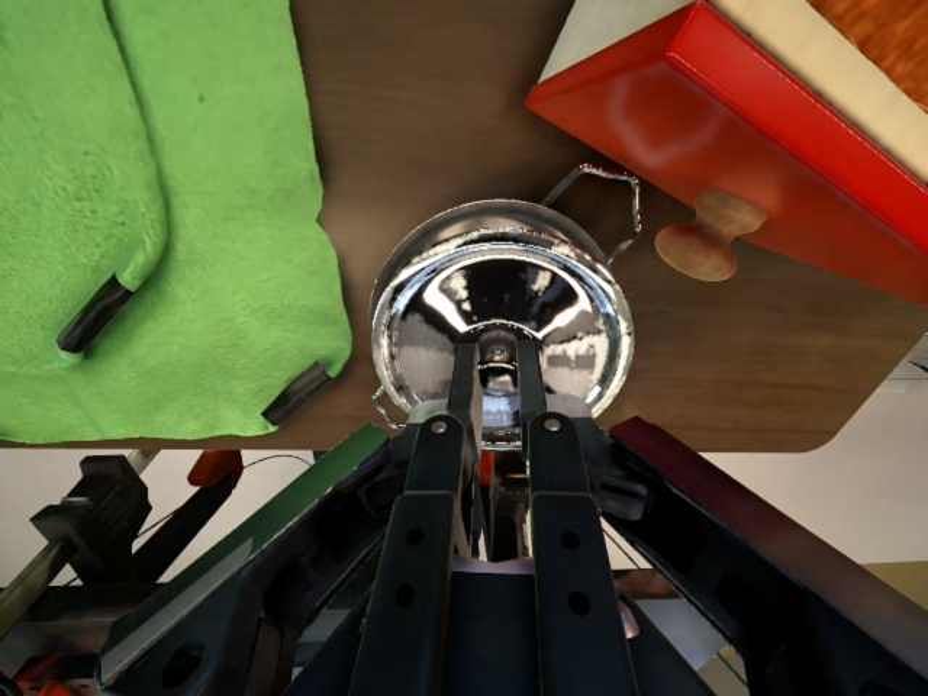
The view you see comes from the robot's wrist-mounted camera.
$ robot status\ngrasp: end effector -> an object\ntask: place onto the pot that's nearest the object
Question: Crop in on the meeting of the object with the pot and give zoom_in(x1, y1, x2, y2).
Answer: zoom_in(310, 130, 750, 570)
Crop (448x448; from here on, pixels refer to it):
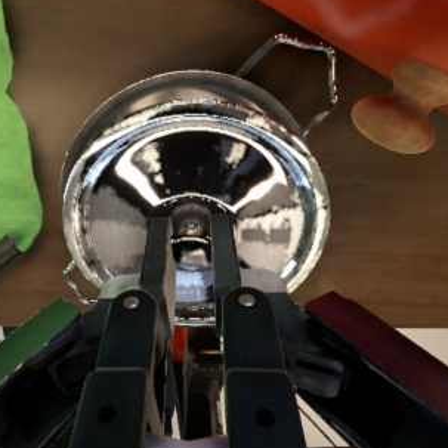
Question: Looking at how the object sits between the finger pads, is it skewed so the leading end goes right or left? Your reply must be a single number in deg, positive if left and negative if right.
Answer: +1
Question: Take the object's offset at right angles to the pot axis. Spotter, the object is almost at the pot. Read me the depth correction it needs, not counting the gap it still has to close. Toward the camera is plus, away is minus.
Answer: +5.8 mm
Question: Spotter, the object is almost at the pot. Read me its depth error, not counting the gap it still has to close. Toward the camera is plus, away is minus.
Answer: -5.8 mm
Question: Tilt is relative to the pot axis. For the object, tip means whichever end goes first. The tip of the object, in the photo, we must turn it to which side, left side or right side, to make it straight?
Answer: left
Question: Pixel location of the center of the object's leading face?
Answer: (191, 231)
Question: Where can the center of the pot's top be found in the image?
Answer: (186, 204)
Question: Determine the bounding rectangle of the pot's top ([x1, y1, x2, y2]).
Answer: [59, 69, 311, 297]
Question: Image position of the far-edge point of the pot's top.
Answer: (209, 293)
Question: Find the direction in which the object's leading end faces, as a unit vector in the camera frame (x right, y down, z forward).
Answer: [0.08, -0.53, 0.84]
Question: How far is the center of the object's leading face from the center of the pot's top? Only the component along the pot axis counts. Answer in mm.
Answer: 10.8 mm
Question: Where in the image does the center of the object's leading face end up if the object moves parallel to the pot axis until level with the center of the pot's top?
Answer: (187, 217)
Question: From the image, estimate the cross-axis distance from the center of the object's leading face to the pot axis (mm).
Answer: 5.8 mm
